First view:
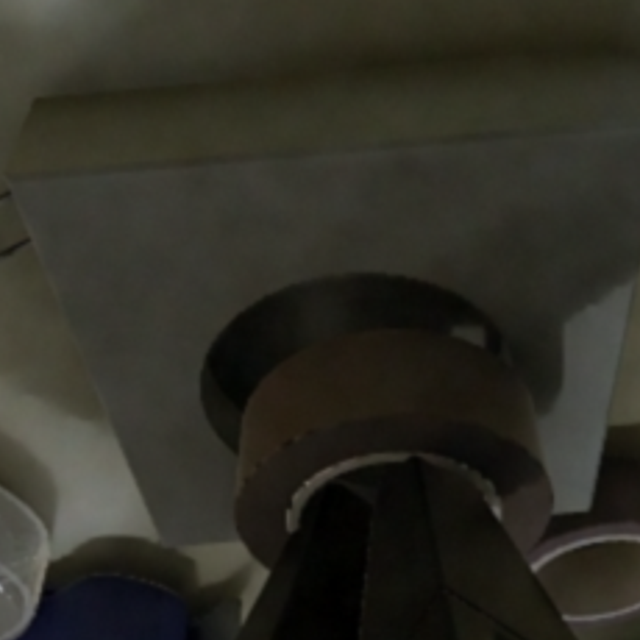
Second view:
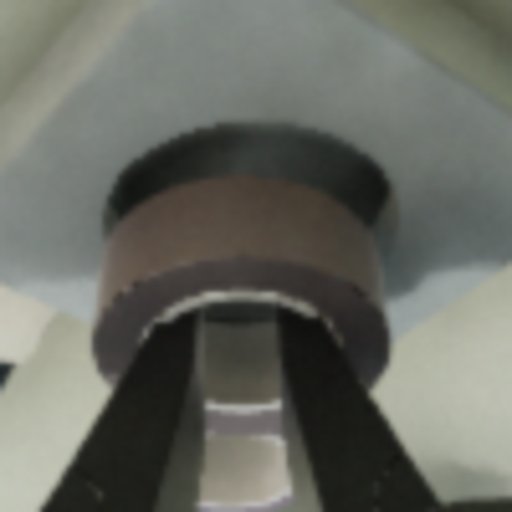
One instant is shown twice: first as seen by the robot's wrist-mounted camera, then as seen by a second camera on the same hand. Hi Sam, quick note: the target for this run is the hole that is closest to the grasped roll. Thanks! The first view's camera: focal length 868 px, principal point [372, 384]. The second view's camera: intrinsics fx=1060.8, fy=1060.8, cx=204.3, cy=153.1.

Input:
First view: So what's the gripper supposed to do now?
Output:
Move the grasped roll 3.8 mm left and 7.2 mm closer to the camera. Then slide it straight in.
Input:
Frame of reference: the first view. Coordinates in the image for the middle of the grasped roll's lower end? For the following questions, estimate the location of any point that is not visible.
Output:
[388, 434]
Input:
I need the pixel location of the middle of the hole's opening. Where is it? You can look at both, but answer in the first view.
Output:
[358, 394]
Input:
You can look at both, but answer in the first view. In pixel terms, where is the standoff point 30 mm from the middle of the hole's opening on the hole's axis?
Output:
[371, 590]
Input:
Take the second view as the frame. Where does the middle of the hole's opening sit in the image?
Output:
[250, 230]
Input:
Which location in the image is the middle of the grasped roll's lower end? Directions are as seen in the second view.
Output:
[240, 273]
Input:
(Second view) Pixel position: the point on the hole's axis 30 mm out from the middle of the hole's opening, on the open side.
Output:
[258, 413]
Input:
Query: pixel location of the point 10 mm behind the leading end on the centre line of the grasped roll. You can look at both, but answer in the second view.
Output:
[240, 327]
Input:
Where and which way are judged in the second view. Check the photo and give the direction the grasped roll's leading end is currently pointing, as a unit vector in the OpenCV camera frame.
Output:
[0.02, -0.69, 0.73]
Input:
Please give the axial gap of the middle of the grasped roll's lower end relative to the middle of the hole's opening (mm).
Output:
1.3
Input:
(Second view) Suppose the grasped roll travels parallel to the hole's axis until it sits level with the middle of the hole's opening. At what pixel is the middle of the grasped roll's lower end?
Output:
[240, 266]
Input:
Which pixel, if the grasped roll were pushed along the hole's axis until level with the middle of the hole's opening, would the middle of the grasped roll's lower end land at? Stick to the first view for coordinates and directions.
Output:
[387, 427]
